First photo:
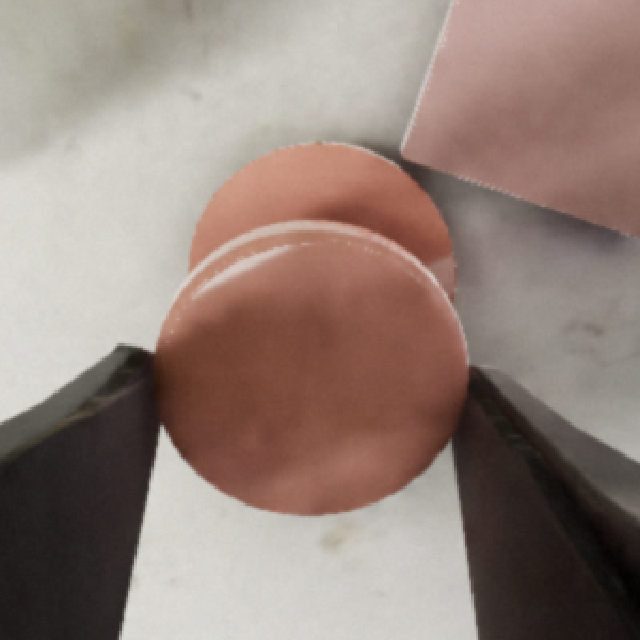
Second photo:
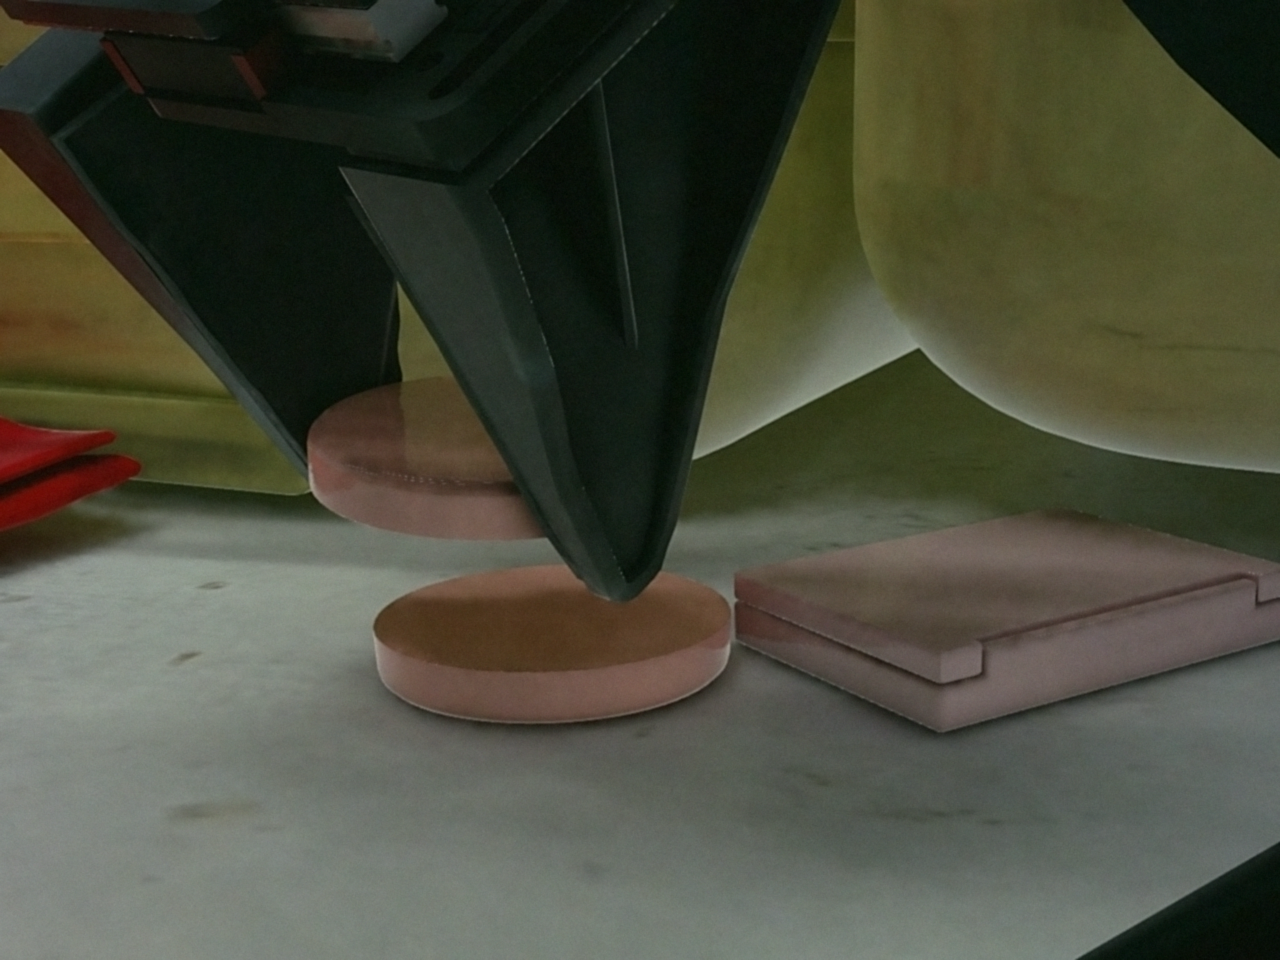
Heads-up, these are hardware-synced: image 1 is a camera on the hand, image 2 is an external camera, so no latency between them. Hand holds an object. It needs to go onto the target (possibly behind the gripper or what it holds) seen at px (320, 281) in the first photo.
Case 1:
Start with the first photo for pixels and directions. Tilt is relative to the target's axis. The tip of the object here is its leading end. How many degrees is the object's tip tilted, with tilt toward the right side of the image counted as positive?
-7°

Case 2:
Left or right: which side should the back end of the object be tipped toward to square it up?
Left

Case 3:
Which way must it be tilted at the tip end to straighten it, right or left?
right

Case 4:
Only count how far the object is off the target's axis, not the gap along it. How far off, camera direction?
10 mm too far from the camera.

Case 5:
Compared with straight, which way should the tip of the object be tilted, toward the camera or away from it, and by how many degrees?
Away from the camera, 2°

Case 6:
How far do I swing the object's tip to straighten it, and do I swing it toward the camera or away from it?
2°, away from the camera
